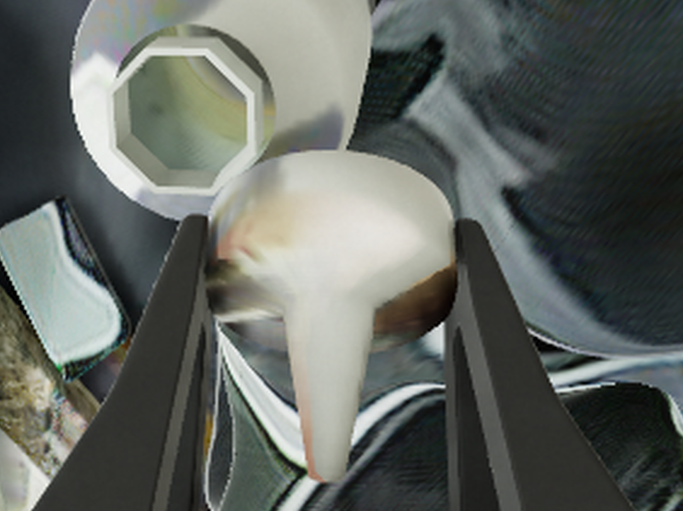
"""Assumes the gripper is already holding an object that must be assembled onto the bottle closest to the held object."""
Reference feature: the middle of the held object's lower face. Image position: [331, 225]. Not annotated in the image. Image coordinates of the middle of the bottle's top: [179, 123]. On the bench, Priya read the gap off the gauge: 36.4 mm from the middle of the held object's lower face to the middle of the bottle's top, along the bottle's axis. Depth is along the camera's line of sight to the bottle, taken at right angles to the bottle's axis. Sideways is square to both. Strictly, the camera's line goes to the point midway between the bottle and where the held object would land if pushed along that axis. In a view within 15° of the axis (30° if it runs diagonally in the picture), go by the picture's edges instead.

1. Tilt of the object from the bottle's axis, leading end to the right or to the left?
Left
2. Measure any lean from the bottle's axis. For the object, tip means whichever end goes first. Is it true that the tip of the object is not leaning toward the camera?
No
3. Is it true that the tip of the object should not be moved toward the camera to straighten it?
Yes
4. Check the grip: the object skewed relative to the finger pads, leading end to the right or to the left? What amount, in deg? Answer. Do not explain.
1 degree right
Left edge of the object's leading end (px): [214, 196]
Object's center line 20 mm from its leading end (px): [329, 339]
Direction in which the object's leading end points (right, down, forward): [0.02, -0.67, 0.74]
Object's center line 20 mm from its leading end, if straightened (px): [319, 283]
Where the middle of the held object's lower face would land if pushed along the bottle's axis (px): [346, 150]
